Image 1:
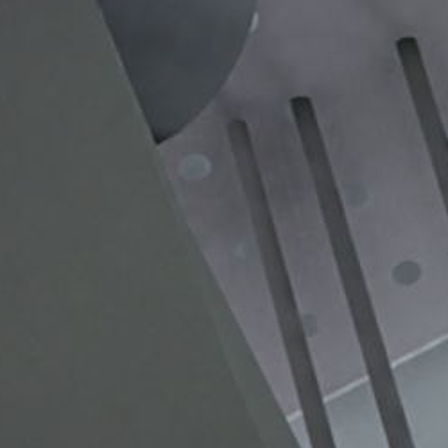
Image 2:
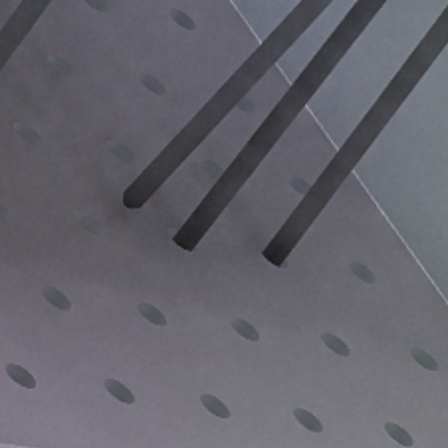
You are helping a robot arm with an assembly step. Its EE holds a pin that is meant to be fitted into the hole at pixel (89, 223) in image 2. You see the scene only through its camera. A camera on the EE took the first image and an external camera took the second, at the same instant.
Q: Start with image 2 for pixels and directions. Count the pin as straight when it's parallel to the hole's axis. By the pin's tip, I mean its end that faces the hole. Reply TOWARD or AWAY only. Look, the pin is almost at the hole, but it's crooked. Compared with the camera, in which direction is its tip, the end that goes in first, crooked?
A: AWAY
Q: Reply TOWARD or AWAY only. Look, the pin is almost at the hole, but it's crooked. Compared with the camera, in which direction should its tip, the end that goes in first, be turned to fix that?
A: TOWARD
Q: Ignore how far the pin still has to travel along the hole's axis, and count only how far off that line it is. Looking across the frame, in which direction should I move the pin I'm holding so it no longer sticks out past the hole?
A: To the left.
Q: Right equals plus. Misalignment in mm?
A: 1.4 mm
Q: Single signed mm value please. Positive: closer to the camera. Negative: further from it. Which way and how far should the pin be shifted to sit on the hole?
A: 5.4
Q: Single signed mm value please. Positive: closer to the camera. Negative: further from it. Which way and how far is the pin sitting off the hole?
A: -5.4
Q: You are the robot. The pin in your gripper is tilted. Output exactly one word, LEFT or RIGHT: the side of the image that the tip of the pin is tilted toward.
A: LEFT
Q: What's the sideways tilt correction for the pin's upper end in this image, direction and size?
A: Left, 5.4°
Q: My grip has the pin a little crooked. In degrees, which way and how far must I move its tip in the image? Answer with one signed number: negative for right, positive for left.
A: -5.4°
